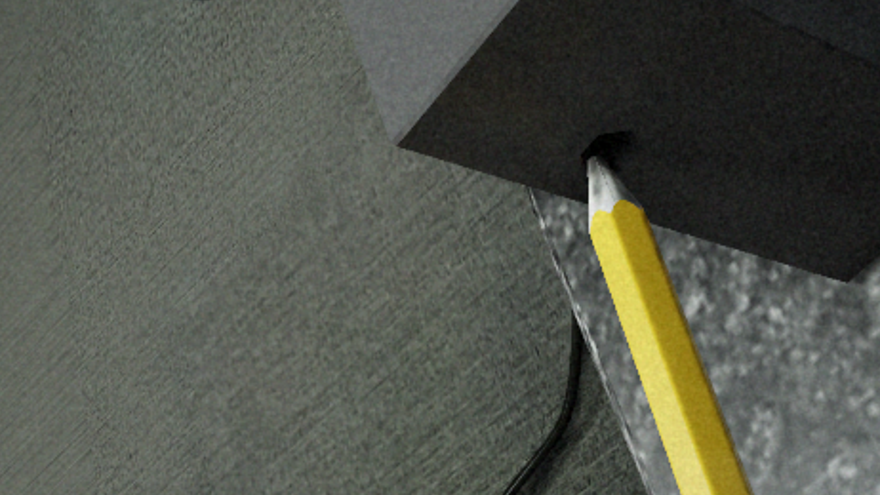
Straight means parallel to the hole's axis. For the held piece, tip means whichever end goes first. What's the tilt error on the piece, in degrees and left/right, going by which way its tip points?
4° right
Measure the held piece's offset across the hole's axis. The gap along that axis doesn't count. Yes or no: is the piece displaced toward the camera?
Yes
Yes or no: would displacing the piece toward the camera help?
No
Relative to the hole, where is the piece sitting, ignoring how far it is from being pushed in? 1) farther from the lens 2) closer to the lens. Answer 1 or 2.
2
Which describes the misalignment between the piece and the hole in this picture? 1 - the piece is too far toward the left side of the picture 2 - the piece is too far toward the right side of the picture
1
